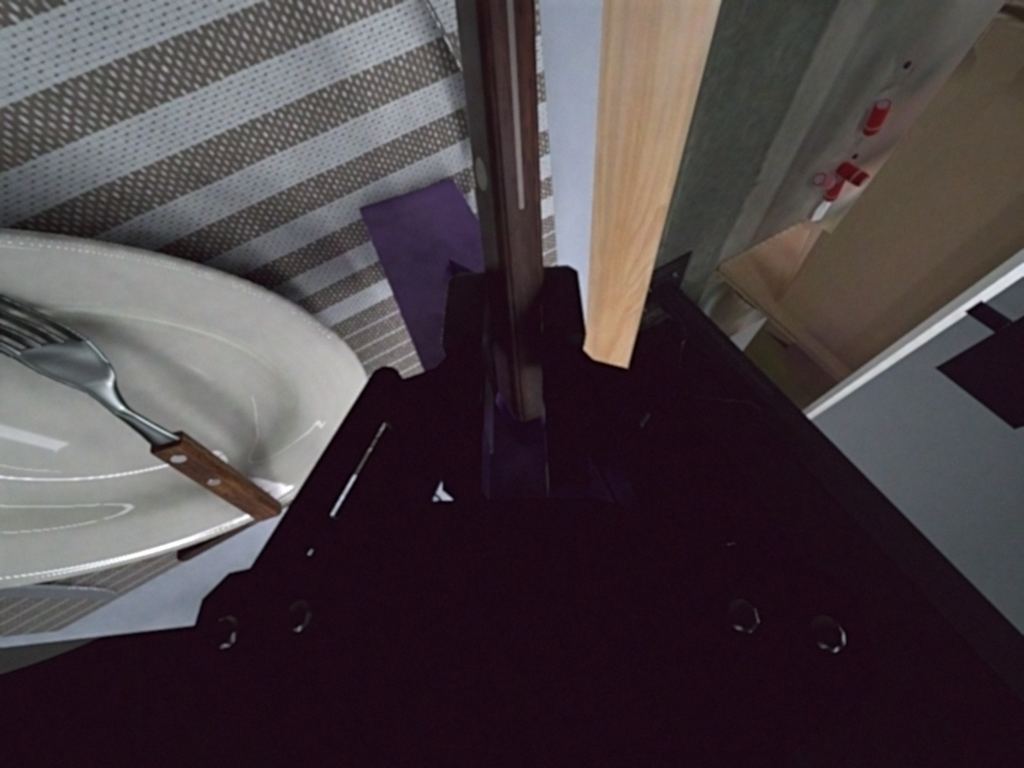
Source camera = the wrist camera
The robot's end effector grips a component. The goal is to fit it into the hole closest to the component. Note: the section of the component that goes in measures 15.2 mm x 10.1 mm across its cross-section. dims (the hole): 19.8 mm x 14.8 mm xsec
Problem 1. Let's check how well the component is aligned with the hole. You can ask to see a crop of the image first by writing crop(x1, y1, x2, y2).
crop(420, 230, 690, 500)
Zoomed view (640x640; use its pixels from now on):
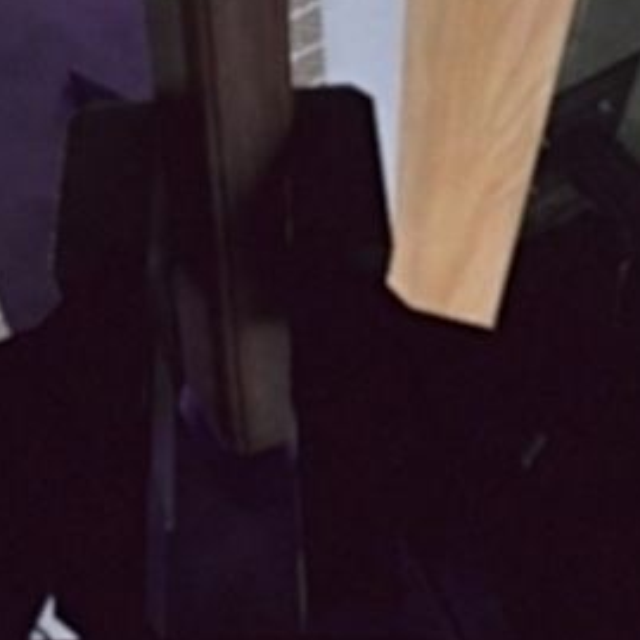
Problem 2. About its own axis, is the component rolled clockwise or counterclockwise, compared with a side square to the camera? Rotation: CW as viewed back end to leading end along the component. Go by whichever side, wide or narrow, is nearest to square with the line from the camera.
counterclockwise
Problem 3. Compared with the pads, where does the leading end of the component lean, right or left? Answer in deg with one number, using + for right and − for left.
0
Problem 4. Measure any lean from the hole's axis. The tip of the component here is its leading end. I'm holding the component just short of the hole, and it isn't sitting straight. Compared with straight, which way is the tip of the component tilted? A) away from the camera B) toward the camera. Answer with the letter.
B
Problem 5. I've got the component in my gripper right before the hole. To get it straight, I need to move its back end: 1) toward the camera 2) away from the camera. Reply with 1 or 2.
1
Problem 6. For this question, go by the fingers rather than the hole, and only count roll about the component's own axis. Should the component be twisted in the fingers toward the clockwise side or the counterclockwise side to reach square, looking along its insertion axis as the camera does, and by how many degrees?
the clockwise side, 24 degrees
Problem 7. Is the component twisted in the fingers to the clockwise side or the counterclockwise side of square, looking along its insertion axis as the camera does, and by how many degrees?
the counterclockwise side, 24 degrees
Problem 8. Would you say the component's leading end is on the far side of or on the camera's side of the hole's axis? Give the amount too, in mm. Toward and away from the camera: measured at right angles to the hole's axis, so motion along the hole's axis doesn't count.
0.3 mm to the camera's side
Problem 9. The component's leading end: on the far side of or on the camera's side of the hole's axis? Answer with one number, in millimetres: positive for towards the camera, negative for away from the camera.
0.3
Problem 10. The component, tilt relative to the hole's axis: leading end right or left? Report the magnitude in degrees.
1° right
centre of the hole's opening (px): (257, 427)
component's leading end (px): (243, 421)
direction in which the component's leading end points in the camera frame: [0.07, 0.78, 0.62]
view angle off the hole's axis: 26°
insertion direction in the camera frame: [0.05, 0.49, 0.87]
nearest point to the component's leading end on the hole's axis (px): (257, 418)
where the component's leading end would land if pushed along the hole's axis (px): (244, 430)
